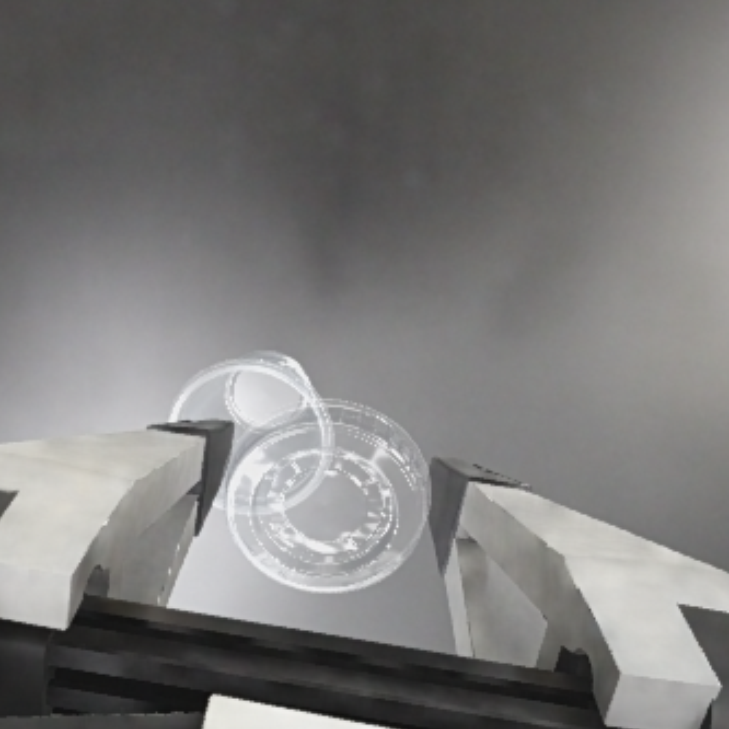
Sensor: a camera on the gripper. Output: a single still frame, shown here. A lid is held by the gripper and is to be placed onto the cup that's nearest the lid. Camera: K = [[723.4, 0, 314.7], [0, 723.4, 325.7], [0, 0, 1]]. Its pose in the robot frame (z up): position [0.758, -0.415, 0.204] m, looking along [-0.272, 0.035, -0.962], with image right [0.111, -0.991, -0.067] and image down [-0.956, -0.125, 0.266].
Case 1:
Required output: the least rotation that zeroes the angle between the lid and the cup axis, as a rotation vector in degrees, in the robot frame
[-1, 4, 0]
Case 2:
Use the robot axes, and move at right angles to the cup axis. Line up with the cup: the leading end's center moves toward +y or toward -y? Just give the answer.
+y
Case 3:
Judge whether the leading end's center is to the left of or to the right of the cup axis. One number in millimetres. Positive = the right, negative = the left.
20.8
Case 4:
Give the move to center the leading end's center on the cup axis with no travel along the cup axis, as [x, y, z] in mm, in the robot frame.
[-0.2, 20.9, 0.0]
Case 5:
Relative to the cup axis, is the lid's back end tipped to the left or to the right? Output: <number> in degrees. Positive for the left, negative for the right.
-2
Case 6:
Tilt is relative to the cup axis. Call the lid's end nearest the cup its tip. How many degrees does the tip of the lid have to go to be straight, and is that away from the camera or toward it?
4°, away from the camera
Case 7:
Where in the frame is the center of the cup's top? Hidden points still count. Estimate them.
(248, 441)
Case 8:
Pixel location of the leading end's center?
(325, 494)
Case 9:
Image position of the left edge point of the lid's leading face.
(222, 471)
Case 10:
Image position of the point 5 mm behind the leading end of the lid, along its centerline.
(324, 506)
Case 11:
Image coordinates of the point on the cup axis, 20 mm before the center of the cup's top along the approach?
(235, 478)
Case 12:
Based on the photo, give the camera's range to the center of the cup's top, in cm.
18.8 cm
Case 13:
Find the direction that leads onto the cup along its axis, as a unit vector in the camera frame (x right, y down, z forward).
[0.07, -0.27, 0.96]
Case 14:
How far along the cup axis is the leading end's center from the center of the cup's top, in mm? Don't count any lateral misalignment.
22.2 mm
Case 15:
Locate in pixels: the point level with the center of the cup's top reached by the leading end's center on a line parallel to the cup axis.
(330, 451)
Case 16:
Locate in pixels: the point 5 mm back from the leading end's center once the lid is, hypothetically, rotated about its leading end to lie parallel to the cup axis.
(324, 505)
